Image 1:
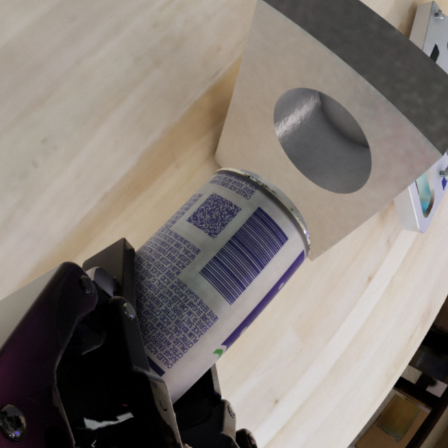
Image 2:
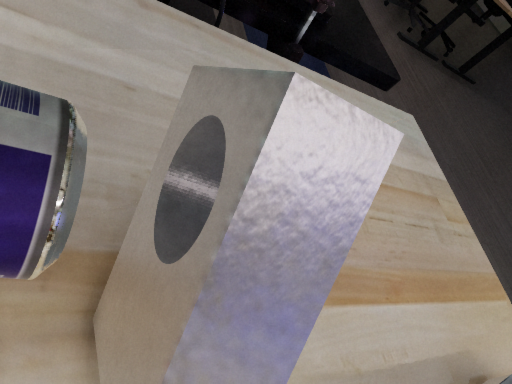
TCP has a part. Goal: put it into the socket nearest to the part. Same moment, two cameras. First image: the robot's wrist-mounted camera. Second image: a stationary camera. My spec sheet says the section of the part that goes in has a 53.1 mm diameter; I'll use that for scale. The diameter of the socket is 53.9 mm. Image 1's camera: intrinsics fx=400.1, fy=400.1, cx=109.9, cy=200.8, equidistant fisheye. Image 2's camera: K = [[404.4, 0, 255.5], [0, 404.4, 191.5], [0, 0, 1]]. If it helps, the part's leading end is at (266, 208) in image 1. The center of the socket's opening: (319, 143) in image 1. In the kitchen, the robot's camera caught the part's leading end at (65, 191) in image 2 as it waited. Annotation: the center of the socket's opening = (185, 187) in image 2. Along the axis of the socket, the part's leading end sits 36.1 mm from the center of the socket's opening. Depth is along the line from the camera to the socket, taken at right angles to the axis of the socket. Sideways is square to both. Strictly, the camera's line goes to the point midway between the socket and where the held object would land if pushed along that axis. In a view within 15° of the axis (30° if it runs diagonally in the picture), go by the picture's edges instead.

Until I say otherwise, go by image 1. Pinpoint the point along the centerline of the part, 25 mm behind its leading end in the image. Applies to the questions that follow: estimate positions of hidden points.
(228, 250)

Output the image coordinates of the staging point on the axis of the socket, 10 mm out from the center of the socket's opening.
(307, 155)

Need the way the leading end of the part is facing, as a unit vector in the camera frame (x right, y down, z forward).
[0.72, -0.68, 0.15]

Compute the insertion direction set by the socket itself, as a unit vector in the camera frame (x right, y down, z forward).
[0.79, -0.58, 0.19]

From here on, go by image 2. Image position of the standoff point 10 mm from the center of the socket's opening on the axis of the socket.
(158, 178)

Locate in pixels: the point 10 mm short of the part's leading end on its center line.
(28, 184)

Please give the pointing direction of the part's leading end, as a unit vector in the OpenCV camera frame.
[0.80, 0.19, 0.56]

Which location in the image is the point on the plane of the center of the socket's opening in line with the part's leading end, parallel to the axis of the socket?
(175, 222)

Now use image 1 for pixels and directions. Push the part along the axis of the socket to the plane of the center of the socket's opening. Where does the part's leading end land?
(316, 162)

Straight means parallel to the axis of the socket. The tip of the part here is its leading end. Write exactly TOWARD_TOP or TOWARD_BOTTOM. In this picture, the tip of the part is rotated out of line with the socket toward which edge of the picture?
TOWARD_TOP

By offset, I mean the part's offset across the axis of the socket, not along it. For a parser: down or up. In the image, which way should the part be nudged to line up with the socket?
up

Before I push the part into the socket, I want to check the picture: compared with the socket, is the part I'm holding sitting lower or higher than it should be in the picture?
lower

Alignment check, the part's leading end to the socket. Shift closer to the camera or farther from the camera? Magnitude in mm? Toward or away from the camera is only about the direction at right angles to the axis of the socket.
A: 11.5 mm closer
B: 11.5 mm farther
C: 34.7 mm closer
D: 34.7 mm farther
A

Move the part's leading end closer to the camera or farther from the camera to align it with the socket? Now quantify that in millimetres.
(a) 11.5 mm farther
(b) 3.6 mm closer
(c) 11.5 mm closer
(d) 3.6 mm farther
c

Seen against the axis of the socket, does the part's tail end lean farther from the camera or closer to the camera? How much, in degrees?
4° farther

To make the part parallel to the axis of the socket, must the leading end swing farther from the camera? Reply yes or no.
Yes
